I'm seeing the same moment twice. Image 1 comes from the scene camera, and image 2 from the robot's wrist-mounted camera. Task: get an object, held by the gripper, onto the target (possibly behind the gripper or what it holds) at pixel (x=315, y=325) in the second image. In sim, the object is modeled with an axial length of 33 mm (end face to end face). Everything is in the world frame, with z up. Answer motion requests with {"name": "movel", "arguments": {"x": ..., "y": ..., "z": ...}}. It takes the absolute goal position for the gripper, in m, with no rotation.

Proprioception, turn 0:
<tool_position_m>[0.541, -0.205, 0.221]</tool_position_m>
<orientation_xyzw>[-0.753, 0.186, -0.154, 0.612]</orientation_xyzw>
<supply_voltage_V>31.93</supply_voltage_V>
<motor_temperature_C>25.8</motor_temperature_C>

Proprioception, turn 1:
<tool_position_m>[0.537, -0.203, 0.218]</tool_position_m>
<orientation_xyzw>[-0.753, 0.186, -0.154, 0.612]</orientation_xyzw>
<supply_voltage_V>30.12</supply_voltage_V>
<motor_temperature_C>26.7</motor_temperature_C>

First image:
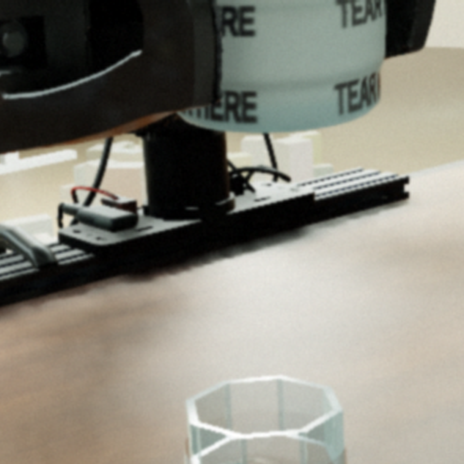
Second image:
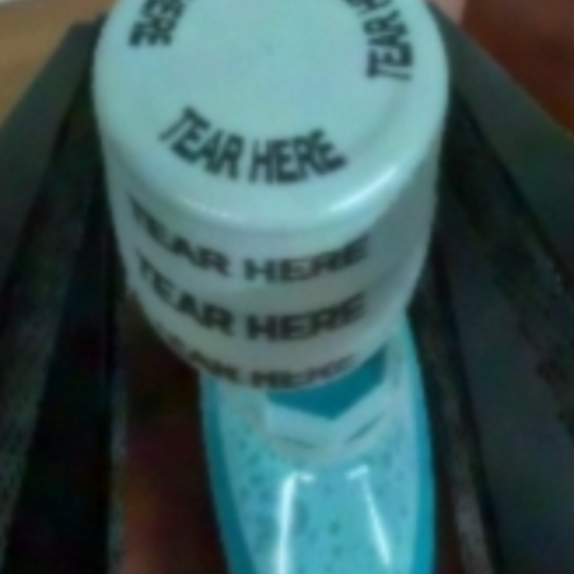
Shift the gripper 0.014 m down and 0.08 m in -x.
{"name": "movel", "arguments": {"x": 0.457, "y": -0.203, "z": 0.204}}
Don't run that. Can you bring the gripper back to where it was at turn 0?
{"name": "movel", "arguments": {"x": 0.541, "y": -0.205, "z": 0.221}}
